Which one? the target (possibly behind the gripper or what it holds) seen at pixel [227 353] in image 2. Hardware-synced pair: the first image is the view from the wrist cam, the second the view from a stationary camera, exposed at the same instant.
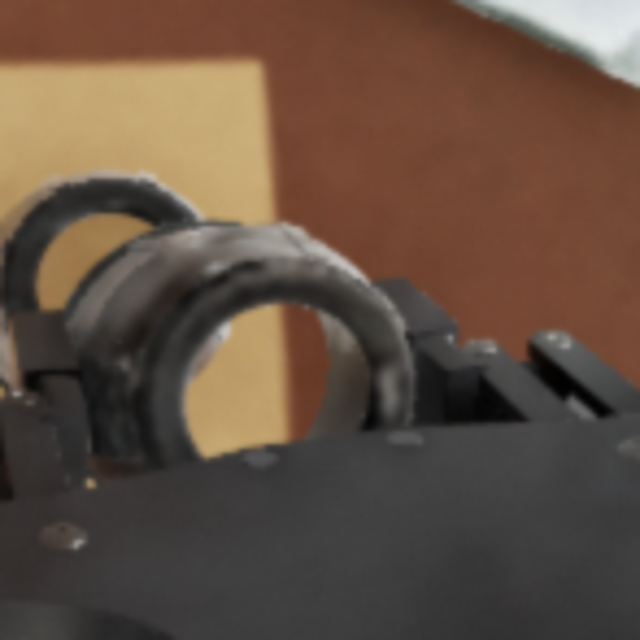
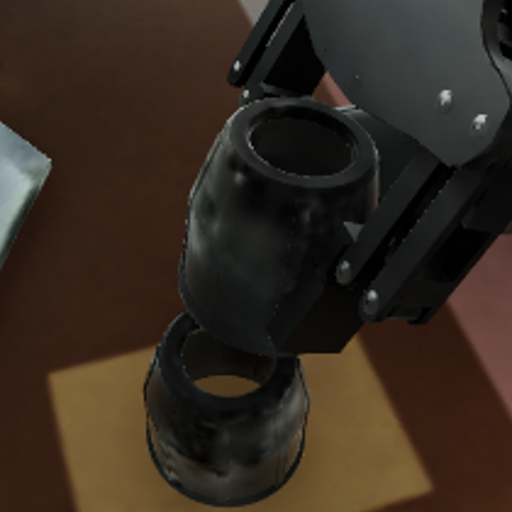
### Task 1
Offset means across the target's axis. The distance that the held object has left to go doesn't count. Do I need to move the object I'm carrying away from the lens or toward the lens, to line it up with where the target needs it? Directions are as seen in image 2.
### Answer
I need to move it toward the lens.

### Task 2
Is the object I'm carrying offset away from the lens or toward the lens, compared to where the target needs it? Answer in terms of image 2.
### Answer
It's offset away from the lens.

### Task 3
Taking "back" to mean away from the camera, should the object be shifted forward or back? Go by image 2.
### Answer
forward

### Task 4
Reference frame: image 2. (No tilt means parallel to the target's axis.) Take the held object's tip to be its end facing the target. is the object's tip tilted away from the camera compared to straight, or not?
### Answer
no

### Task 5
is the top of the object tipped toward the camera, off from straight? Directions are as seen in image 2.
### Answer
no

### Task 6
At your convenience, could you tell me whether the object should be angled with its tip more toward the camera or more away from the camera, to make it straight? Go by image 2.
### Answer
Away

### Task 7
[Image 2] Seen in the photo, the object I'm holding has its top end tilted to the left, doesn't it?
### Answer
No

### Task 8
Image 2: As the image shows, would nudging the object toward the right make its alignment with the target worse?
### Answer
Yes

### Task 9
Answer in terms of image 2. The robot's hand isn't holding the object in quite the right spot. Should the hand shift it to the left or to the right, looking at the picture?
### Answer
It should shift it to the left.
